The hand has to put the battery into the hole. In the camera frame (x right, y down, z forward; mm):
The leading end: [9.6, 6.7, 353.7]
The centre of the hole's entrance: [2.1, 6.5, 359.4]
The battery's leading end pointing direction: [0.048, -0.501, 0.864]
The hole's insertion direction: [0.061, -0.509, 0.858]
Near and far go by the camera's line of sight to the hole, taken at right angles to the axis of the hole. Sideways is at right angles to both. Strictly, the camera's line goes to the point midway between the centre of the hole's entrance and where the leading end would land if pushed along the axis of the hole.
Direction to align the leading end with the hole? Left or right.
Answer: Left
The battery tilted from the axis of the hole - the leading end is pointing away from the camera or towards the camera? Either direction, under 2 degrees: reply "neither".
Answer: neither
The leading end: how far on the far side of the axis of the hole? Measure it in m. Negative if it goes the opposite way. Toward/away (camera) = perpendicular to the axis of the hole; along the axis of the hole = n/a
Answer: -0.0033
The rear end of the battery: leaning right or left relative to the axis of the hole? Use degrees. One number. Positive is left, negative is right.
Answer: -0.7
